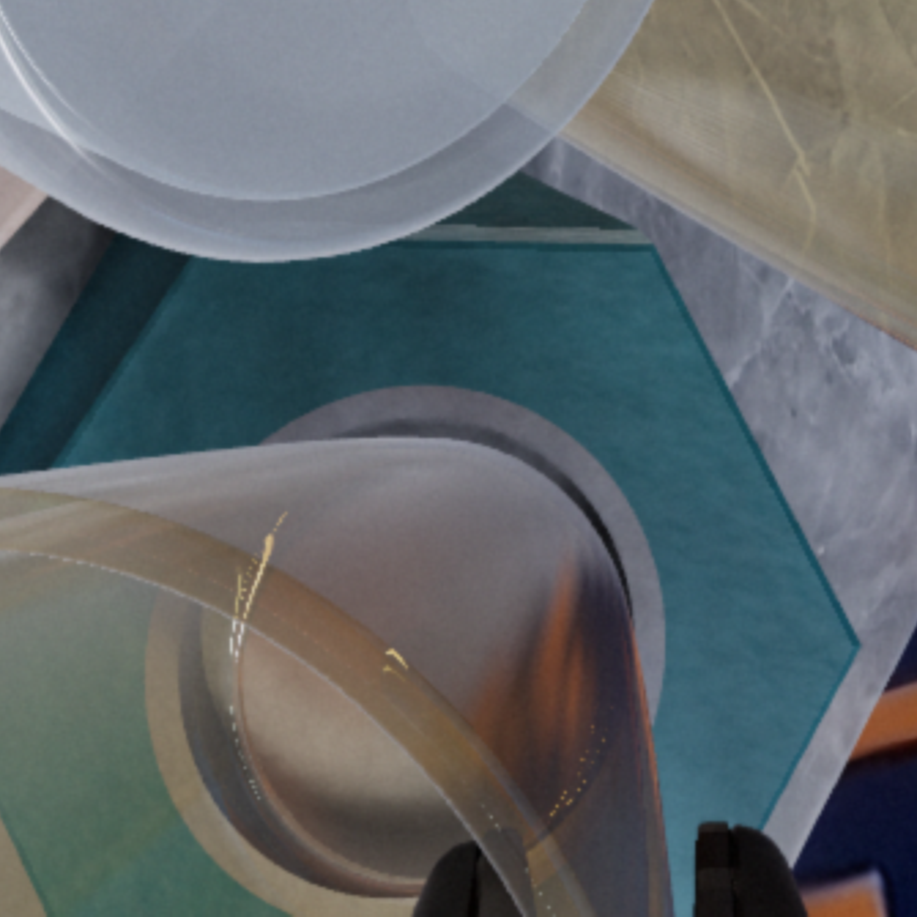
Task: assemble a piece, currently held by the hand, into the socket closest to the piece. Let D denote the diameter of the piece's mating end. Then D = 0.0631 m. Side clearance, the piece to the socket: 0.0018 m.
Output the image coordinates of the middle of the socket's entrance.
(410, 652)

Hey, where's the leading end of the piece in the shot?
(427, 660)

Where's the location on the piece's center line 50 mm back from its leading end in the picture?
(333, 784)

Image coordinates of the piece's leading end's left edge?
(224, 643)

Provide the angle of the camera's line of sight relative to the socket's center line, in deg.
21°

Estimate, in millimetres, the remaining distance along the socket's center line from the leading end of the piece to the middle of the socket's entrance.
8.2 mm

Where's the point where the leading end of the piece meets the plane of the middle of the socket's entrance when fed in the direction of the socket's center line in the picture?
(429, 637)

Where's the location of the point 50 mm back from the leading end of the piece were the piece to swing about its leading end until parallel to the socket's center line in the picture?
(412, 852)

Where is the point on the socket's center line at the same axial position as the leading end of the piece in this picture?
(408, 676)

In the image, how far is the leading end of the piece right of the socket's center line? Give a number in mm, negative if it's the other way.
2.5

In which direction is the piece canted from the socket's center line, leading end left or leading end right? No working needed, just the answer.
Right

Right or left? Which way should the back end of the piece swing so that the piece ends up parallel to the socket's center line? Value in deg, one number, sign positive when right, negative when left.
11

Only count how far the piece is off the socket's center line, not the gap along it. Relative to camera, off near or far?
Near

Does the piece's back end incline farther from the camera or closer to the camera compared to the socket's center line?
Closer

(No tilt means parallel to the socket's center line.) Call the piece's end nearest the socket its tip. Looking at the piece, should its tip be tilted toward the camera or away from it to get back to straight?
toward

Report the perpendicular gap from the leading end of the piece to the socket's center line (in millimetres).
3.3 mm
